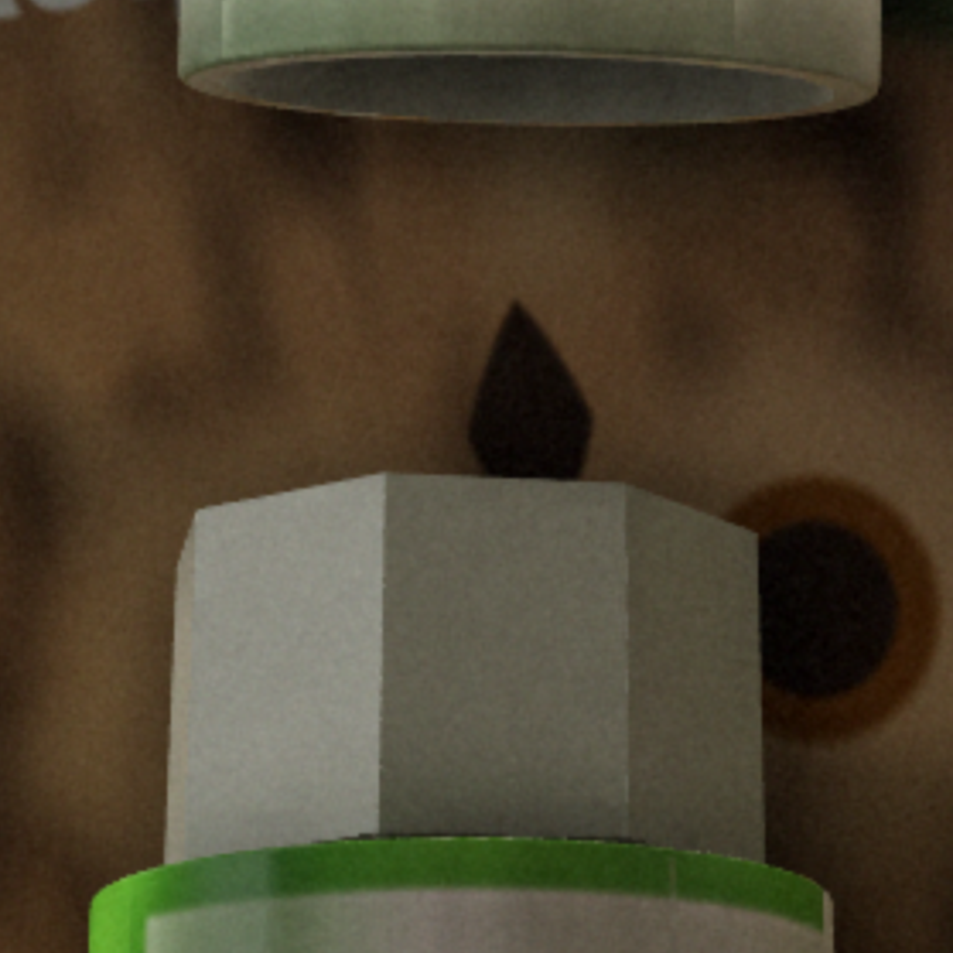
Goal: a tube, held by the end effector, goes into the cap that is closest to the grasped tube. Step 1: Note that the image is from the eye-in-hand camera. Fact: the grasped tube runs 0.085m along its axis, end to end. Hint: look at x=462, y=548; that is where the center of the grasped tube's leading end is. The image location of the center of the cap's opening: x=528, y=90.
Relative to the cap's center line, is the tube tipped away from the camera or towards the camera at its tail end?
Towards
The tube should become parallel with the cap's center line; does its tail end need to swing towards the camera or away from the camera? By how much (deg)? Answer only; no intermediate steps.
15° away
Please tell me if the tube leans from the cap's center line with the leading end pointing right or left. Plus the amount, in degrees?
1° left
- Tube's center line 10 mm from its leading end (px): x=461, y=802
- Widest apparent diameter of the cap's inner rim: 608 px
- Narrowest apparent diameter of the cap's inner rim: 65 px
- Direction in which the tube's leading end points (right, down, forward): [-0.01, -0.90, 0.45]
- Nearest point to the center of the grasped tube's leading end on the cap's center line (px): x=518, y=550
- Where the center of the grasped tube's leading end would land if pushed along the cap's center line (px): x=474, y=88
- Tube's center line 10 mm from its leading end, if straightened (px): x=456, y=806
